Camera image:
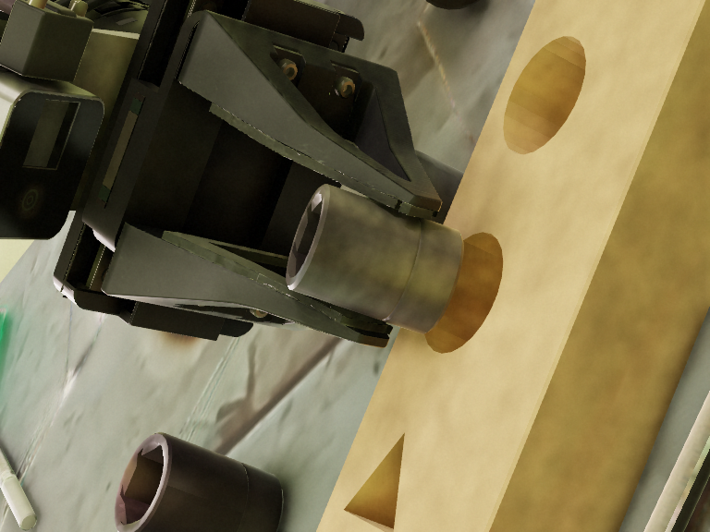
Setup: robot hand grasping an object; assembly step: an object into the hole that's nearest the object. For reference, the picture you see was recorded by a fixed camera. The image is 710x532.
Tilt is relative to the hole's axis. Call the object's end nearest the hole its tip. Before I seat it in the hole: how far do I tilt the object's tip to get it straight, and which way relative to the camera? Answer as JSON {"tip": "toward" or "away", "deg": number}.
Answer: {"tip": "away", "deg": 14}

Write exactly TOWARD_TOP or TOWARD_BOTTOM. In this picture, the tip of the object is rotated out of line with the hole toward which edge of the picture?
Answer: TOWARD_TOP

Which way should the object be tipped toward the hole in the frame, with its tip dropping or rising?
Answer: dropping

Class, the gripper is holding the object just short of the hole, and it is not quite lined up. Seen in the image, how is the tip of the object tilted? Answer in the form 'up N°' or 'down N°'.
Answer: up 5°
